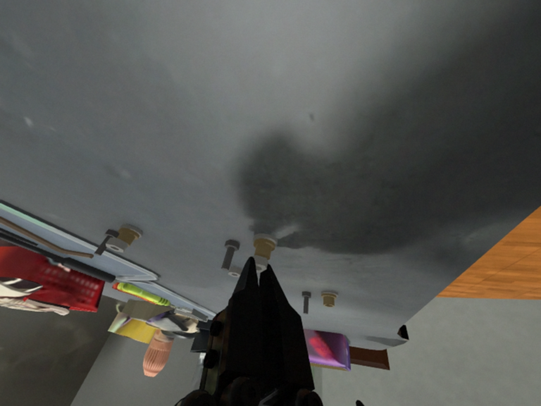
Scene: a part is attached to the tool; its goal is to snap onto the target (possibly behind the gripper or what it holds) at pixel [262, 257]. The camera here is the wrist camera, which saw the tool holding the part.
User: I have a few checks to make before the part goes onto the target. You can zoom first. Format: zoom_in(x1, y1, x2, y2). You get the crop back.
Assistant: zoom_in(200, 200, 300, 300)
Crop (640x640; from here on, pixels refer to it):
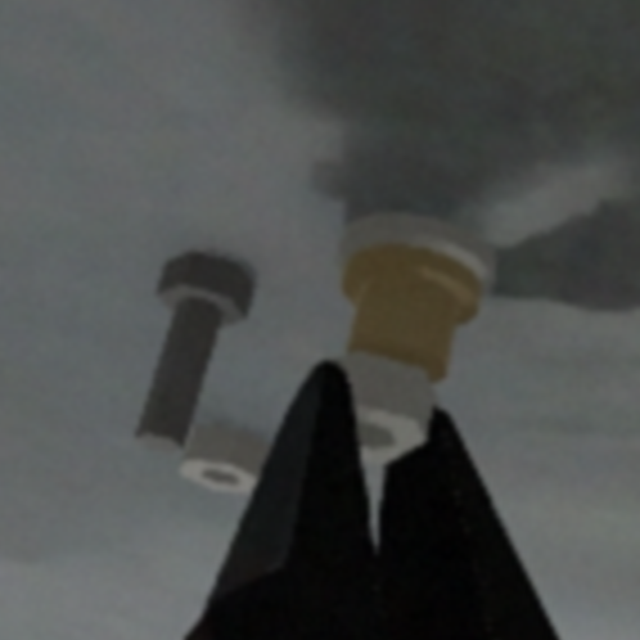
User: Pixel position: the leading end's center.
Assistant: (375, 385)
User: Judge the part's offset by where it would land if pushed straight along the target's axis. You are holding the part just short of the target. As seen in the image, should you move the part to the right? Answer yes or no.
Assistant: Yes
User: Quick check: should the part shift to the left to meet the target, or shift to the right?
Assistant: It should shift to the right.
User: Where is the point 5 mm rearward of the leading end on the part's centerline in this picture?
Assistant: (365, 435)
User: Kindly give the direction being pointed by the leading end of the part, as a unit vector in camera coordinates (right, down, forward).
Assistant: [0.14, -0.72, 0.68]
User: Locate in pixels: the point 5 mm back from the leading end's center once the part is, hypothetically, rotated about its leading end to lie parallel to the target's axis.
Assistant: (364, 436)
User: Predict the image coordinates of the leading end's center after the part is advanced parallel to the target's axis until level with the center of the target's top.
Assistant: (380, 360)
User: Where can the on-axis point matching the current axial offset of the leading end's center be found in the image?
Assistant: (391, 388)
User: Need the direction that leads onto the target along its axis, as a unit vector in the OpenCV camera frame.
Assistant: [0.16, -0.77, 0.62]
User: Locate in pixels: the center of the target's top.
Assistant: (396, 363)
